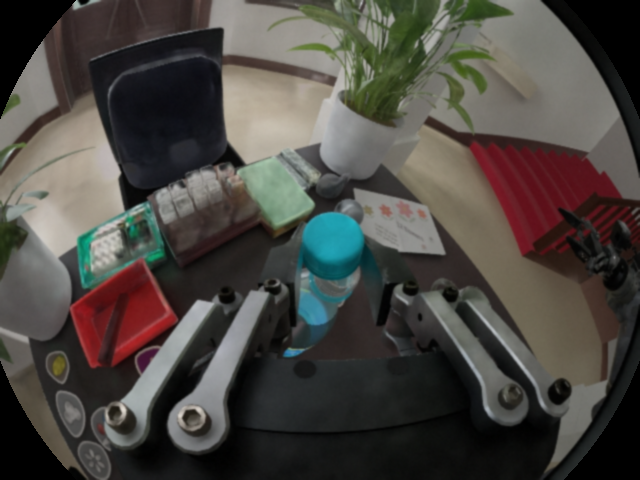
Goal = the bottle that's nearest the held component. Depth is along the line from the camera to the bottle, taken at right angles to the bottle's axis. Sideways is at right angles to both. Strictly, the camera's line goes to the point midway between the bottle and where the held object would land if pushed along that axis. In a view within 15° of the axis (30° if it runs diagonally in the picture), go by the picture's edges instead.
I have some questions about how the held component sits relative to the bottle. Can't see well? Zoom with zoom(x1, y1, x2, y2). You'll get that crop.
zoom(250, 210, 370, 330)
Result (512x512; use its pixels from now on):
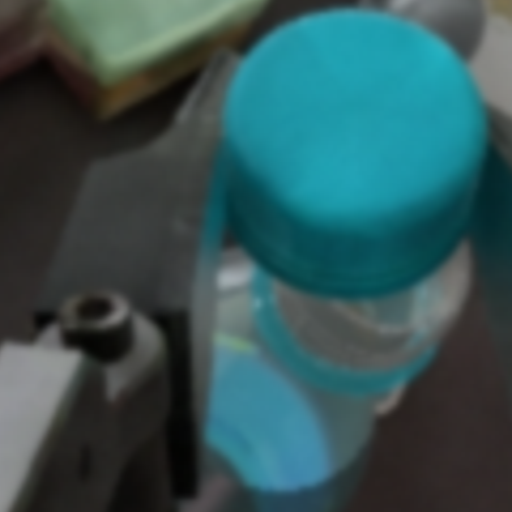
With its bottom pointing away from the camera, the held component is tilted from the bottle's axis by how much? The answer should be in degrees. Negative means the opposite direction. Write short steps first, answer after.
Bottom at (347, 183)
10 mm back along its center line: (353, 142)
If it were straight, that would be at (374, 143)
The difference has a component of 10.2 px toward the camera
At about 6.9 px/mm, that's 10.2 / 6.9 = 1.5 mm
Its rear end leans asin(1.5 / 10) = 9° that way, so its bottom points away from the camera
Final answer: 9
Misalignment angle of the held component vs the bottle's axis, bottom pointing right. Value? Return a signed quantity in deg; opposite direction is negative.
12
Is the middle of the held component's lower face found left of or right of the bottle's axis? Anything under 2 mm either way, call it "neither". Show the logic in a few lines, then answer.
Bottom at (347, 183), bottle at (388, 253)
Gap along the axis ≈ 8.3 mm
Pushed straight on, it lands at (327, 212)
Its miss has a component of 72.5 px left
Scale that way ≈ 7.57 px/mm
Offset = 72.5 / 7.57 = 9.6 mm
Final answer: left
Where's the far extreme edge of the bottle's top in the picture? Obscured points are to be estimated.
(431, 192)
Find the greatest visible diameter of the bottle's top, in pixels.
183
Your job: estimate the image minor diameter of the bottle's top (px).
155
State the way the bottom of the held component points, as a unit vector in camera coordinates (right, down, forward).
[-0.02, 0.52, 0.85]
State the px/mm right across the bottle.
7.6
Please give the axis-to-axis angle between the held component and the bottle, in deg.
15
